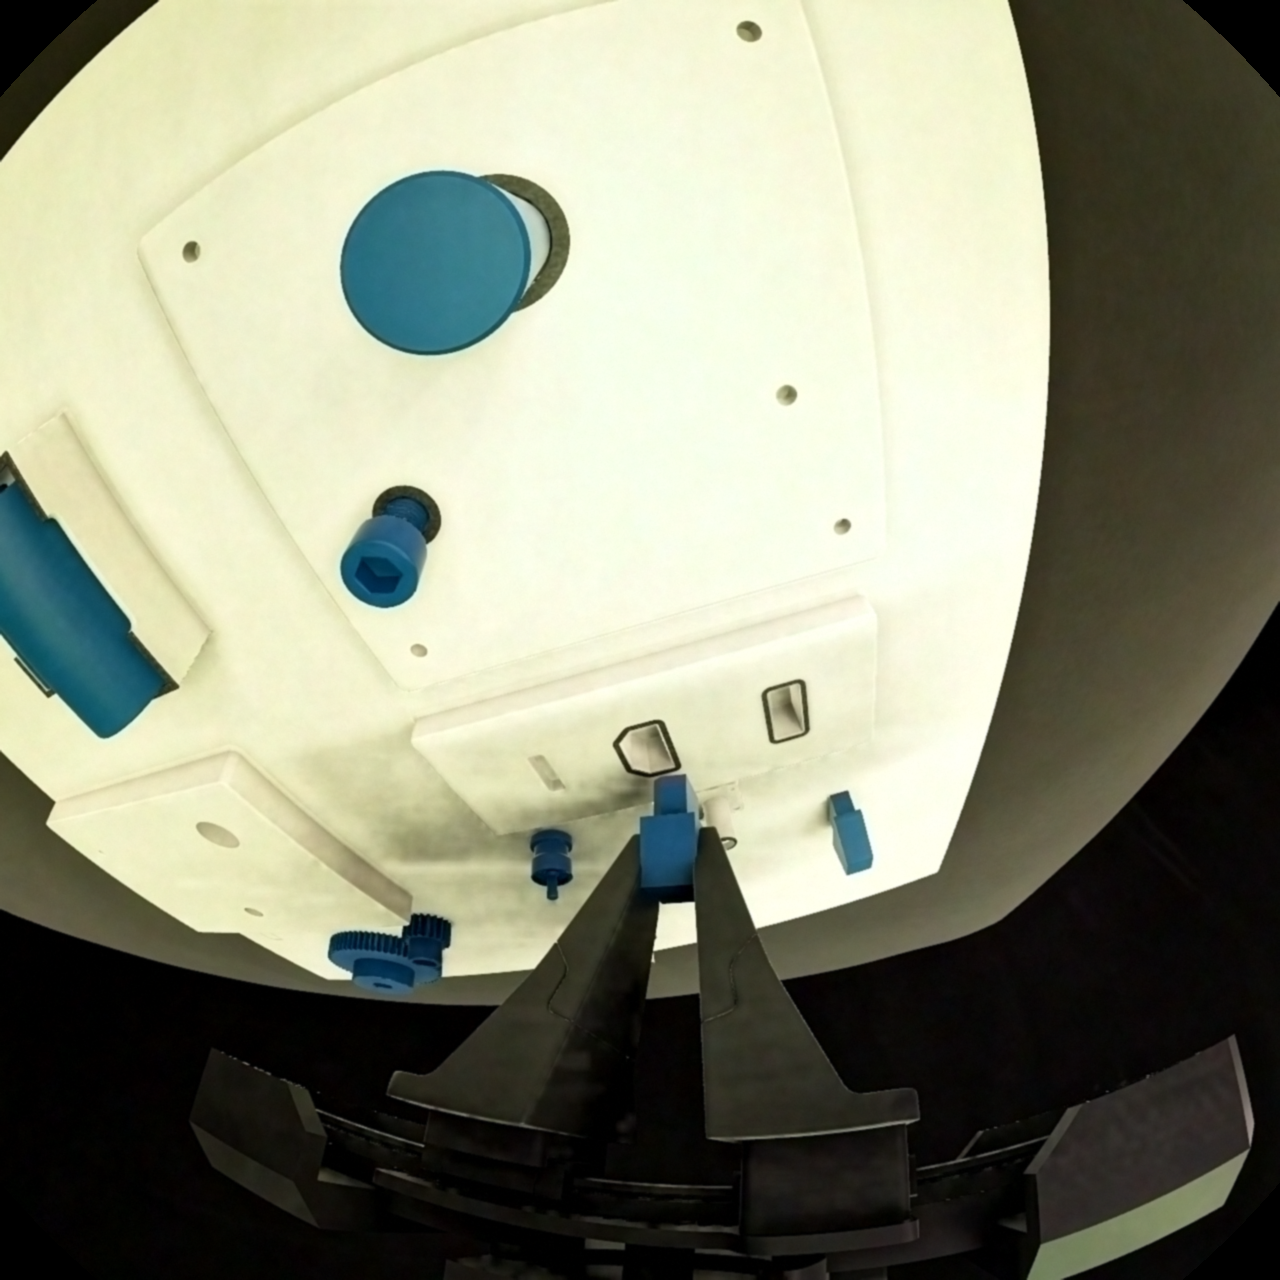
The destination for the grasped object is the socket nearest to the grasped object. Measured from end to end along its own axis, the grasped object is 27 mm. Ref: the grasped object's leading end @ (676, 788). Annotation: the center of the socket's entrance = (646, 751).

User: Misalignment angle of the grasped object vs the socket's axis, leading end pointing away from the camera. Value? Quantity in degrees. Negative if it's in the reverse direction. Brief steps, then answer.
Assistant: If it were straight, the grasped object would be seen about 57° from end-on
It's seen about 68° from end-on
Its tail end leans 68 - 57 = 11° away from the camera, so its leading end points towards the camera
=> -11
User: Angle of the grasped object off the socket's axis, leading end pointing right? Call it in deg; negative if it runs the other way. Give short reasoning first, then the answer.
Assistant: Leading end at (676, 788)
20 mm back along its center line: (678, 867)
If it were straight, that would be at (688, 860)
The difference has a component of 11.6 px left
At about 4.44 px/mm, that's 11.6 / 4.44 = 2.6 mm
Its tail end leans asin(2.6 / 20) = 7° that way, so its leading end points right
=> +7
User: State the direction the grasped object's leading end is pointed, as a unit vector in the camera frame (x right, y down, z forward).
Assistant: [0.00, -0.80, 0.60]
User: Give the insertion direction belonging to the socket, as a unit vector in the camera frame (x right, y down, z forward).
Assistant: [-0.11, -0.65, 0.75]
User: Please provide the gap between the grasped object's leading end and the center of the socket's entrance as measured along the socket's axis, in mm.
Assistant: 12.3
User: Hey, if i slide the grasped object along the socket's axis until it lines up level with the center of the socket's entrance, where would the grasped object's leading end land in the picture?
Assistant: (669, 749)
